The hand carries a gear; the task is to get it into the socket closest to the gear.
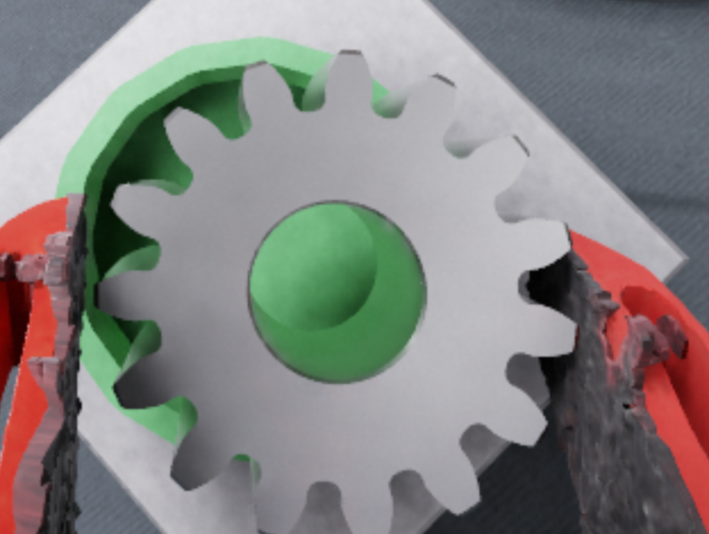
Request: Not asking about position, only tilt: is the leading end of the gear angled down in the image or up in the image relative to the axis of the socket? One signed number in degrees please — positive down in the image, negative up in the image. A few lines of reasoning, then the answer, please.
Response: Leading end at (309, 261)
20 mm back along its center line: (329, 283)
If it were straight, that would be at (324, 276)
The difference has a component of 6.4 px down in the image
At about 11.12 px/mm, that's 6.4 / 11.12 = 0.6 mm
Its tail end leans asin(0.6 / 20) = 2° that way, so its leading end points up in the image
Answer: -2
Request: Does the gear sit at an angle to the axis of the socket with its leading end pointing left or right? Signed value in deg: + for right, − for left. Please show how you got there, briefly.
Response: Leading end at (309, 261)
20 mm back along its center line: (329, 283)
If it were straight, that would be at (324, 276)
The difference has a component of 5.0 px right
At about 10.83 px/mm, that's 5.0 / 10.83 = 0.5 mm
Its tail end leans asin(0.5 / 20) = 1° that way, so its leading end points left
Answer: -1
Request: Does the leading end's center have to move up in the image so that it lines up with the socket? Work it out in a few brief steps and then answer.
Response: Leading end at (309, 261), socket at (253, 242)
Gap along the axis ≈ 8.4 mm
Pushed straight in, it lands at (305, 256)
Its miss has a component of 14.1 px down in the image
Scale that way ≈ 8.43 px/mm
Offset = 14.1 / 8.43 = 1.7 mm
Answer: Yes
